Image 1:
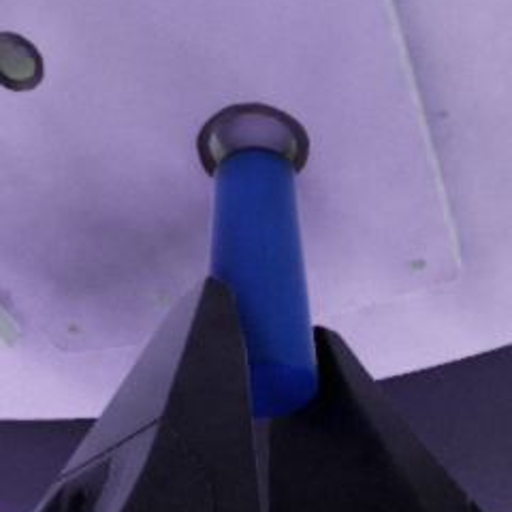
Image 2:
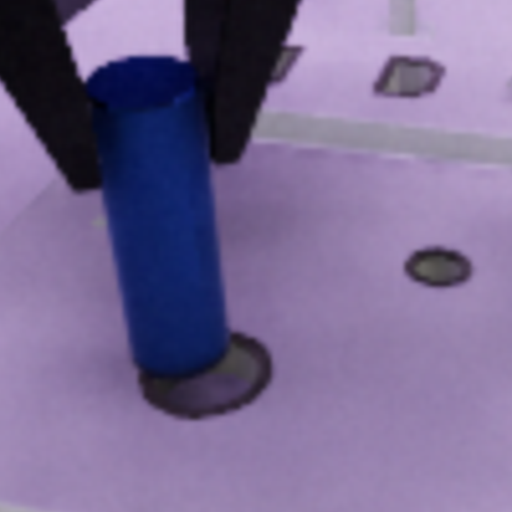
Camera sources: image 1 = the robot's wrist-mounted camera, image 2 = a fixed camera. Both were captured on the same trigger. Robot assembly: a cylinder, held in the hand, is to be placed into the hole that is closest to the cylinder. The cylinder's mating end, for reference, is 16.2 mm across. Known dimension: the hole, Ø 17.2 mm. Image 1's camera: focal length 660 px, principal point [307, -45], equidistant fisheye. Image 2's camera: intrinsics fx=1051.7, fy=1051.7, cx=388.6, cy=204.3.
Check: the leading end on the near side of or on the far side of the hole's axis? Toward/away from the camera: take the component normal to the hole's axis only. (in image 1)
far side

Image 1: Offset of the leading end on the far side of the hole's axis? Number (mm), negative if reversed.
+5

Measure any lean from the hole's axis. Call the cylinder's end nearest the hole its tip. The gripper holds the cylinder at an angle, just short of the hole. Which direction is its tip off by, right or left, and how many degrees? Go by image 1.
Left, 2 degrees

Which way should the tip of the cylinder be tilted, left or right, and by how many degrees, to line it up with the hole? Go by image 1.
Right, 2 degrees

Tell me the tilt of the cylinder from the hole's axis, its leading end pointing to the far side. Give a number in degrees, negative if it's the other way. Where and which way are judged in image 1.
+1

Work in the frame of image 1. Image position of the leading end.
[254, 177]

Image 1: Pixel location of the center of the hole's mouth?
[253, 149]

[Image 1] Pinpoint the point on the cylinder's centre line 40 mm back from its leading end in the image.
[258, 338]

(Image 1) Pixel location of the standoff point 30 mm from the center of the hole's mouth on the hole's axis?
[246, 260]

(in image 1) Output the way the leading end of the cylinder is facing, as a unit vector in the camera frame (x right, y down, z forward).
[-0.08, -0.33, 0.94]

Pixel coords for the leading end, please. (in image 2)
[181, 348]

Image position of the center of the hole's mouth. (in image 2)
[206, 371]

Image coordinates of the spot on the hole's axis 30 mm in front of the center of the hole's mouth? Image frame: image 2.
[188, 218]

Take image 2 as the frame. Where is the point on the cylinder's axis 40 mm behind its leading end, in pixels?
[149, 140]

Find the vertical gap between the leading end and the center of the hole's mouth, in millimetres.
3 mm

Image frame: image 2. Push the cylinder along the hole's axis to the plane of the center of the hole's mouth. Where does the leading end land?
[183, 362]

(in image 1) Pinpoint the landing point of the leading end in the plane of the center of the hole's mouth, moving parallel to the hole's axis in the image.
[255, 167]

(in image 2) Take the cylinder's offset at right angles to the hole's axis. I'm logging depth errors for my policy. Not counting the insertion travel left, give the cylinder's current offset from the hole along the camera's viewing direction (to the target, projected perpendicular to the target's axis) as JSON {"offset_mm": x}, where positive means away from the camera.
{"offset_mm": 3}

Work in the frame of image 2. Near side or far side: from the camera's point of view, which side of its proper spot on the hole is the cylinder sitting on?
Far side
